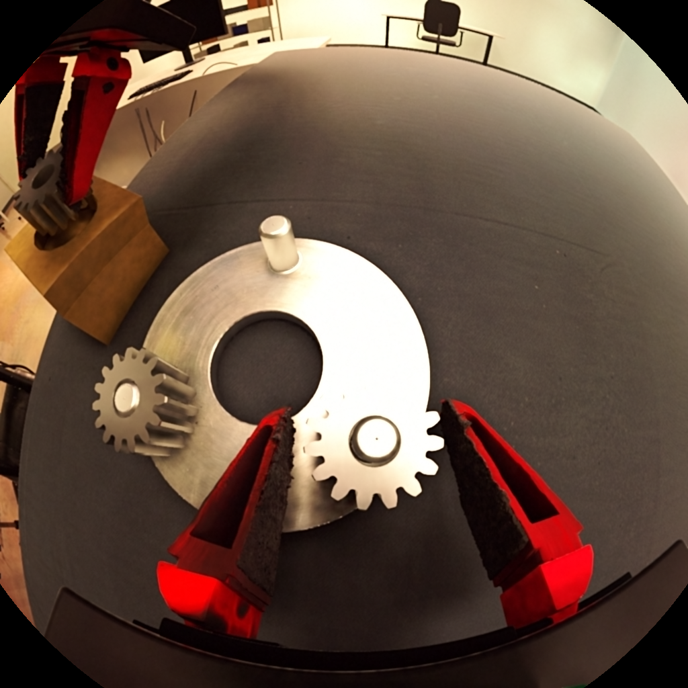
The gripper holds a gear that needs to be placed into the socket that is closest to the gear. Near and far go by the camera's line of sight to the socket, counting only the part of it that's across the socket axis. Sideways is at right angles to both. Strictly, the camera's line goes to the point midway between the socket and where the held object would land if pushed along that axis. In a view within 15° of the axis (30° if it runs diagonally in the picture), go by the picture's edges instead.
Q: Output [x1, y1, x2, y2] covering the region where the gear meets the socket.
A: [0, 180, 120, 300]
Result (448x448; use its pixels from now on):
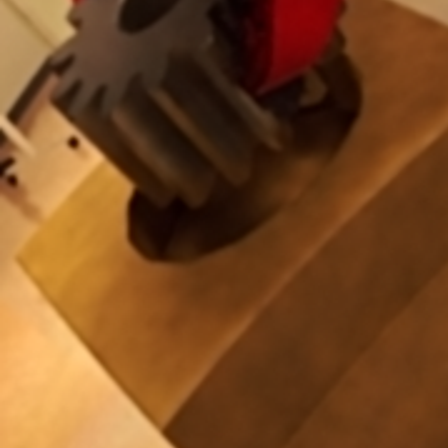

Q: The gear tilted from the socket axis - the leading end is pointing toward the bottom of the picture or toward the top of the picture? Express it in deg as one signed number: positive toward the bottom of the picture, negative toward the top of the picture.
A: -10

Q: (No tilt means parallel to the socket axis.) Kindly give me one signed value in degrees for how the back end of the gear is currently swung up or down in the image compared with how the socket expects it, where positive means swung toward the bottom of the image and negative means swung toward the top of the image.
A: +10°
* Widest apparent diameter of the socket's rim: 288 px
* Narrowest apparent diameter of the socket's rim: 136 px
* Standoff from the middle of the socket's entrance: 5 mm
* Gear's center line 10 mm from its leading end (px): [205, 48]

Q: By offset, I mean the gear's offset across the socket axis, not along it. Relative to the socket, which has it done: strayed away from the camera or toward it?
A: away

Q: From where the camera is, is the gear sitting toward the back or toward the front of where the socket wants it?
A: back
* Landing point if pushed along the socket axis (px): [247, 111]
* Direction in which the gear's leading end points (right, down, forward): [-0.29, 0.17, 0.94]
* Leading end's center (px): [235, 85]
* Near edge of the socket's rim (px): [275, 216]
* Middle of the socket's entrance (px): [240, 147]
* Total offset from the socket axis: 9 mm
